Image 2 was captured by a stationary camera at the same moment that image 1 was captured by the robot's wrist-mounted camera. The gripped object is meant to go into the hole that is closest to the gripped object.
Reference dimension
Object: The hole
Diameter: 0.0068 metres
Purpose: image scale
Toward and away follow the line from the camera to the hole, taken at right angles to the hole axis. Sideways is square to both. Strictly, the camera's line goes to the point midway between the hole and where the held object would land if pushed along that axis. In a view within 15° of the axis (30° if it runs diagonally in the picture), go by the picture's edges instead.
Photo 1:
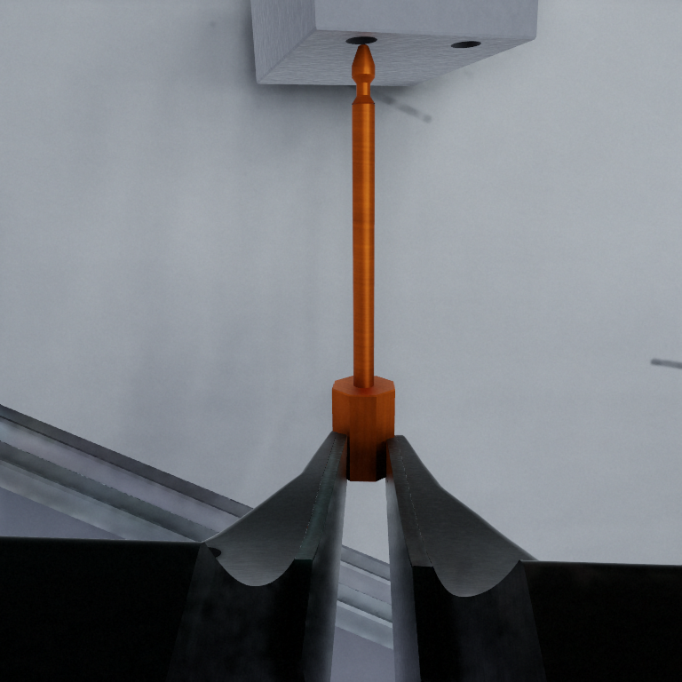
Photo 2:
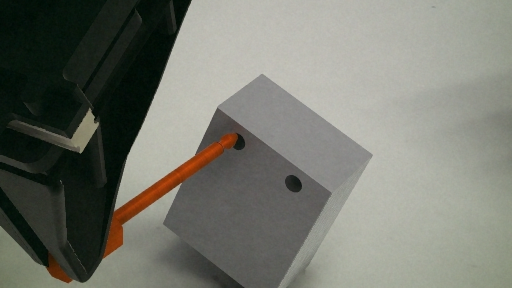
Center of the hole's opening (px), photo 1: (361, 40)
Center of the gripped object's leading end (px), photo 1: (363, 45)
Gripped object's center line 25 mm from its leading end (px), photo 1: (363, 169)
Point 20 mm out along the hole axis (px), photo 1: (364, 139)
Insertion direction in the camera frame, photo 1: [-0.04, -0.96, -0.27]
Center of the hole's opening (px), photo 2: (236, 141)
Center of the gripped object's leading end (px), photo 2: (235, 135)
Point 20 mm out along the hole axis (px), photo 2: (206, 165)
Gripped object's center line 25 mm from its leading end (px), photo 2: (195, 164)
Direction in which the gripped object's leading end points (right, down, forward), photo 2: [0.53, -0.39, 0.75]
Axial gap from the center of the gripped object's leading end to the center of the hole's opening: 1.6 mm
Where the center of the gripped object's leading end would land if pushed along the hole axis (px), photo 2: (238, 134)
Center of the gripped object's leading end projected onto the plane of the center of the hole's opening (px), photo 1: (363, 36)

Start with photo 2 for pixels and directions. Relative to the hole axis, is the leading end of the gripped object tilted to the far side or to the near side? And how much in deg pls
0°

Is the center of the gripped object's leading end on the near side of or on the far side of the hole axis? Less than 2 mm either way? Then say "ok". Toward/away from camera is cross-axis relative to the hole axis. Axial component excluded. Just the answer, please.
Near side

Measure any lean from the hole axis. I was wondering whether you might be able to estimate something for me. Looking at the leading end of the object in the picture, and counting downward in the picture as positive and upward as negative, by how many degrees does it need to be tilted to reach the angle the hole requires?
-2°

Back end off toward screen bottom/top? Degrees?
Toward screen top, 2°

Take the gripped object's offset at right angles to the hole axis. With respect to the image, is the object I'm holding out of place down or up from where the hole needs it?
up

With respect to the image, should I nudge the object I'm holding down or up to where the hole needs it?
down
